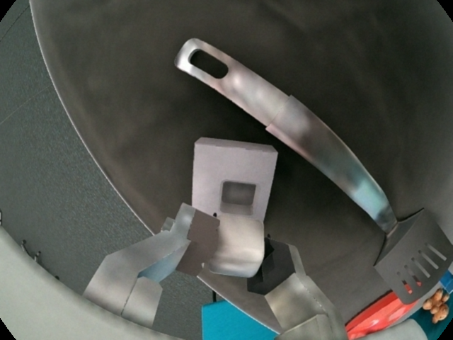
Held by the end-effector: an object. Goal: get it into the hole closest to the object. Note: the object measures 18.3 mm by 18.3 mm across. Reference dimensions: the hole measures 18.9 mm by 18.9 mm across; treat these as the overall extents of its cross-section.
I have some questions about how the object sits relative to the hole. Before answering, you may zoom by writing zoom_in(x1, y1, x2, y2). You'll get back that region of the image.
zoom_in(150, 130, 290, 270)
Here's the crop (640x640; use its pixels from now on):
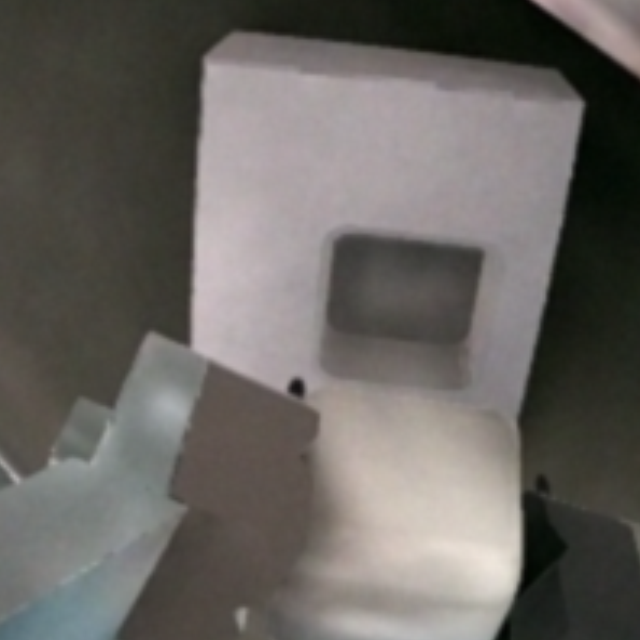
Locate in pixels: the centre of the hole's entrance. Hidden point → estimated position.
[405, 315]
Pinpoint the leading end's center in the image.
[400, 448]
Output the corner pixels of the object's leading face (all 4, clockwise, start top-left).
[304, 370], [520, 398], [481, 511], [297, 487]
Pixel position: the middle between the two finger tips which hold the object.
[386, 494]
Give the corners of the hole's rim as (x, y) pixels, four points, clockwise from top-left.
[330, 229], [501, 249], [472, 393], [315, 375]
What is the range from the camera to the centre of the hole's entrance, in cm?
9.8 cm
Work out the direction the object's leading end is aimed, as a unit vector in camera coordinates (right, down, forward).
[0.12, -0.55, 0.82]
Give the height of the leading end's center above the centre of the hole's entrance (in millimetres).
25.4
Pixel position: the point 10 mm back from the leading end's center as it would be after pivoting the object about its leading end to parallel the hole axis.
[399, 523]
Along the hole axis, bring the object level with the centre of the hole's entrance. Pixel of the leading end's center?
[401, 313]
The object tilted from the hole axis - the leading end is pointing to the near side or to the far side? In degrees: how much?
15° to the near side
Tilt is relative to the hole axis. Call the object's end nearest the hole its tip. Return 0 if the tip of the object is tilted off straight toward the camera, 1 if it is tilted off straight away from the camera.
0
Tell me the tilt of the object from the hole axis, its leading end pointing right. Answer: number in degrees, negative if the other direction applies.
4
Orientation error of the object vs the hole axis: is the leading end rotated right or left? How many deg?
4° right
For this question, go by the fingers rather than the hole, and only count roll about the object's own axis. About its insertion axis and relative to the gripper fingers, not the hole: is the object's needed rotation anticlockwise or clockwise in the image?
clockwise
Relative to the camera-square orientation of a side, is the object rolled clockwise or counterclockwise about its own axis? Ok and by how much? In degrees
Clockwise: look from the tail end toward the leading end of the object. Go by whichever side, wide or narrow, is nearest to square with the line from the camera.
3° clockwise
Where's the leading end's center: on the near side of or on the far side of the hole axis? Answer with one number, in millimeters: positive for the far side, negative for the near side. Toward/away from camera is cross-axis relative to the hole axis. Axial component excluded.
-0.3
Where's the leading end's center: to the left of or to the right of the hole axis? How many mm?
0.4 mm left
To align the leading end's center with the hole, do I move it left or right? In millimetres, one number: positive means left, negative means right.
-0.4
